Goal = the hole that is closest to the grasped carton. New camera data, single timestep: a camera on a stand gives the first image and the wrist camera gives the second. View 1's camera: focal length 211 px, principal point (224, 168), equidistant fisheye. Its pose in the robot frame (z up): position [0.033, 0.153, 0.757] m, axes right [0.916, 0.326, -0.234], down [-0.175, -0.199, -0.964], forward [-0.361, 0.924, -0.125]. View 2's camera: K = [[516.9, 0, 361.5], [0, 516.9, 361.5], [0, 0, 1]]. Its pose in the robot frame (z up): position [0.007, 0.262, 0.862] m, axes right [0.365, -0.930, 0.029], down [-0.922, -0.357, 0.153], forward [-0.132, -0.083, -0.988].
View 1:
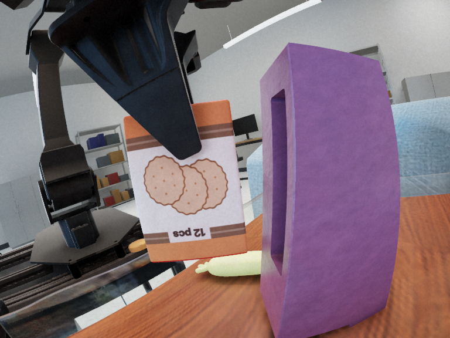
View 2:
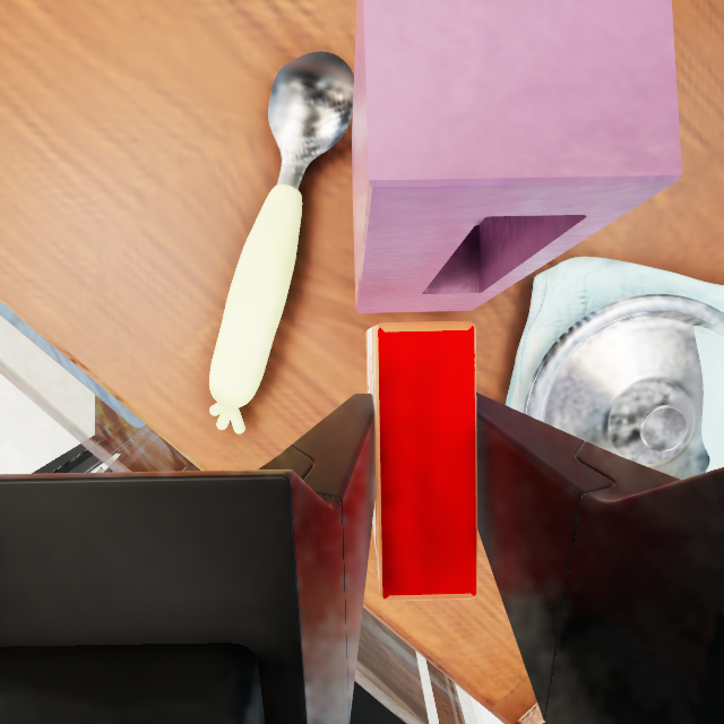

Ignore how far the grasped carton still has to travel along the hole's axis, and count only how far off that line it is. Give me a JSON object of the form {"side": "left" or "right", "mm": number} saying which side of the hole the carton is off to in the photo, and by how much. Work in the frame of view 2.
{"side": "left", "mm": 18}
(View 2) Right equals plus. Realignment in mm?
18 mm
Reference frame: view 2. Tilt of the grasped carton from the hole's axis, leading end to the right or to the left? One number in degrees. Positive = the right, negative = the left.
1
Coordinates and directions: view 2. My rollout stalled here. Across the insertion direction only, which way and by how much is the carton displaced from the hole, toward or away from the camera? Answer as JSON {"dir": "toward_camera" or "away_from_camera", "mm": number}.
{"dir": "toward_camera", "mm": 5}
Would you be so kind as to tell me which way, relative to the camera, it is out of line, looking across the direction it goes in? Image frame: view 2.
Toward the camera
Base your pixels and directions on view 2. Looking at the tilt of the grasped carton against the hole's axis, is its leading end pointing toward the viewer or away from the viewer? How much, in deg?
Toward, 6 deg
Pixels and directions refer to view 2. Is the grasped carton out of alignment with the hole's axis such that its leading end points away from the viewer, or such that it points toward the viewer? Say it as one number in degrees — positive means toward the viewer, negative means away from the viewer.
6
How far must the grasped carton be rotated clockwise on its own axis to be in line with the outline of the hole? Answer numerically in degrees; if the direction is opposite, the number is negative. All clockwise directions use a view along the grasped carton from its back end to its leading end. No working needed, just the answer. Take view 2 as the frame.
1
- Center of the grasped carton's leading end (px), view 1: (238, 177)
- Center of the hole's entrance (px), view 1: (279, 186)
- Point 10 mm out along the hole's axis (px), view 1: (254, 187)
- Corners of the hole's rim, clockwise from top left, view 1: (270, 98), (284, 87), (281, 277), (270, 255)
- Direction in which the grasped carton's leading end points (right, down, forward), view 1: [0.99, -0.14, 0.03]
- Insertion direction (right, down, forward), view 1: [1.00, -0.04, 0.05]
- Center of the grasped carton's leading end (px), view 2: (405, 325)
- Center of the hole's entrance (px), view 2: (481, 266)
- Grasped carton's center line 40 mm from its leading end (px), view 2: (408, 491)
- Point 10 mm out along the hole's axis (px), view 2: (483, 307)
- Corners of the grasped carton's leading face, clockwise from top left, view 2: (365, 328), (375, 322), (477, 320), (422, 327)
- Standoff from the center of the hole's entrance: 14 mm
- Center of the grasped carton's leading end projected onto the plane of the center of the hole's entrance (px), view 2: (403, 266)
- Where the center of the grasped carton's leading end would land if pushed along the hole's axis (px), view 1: (267, 176)
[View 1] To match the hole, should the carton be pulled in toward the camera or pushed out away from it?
Pulled in
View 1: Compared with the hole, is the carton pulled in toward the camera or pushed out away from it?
Pushed out
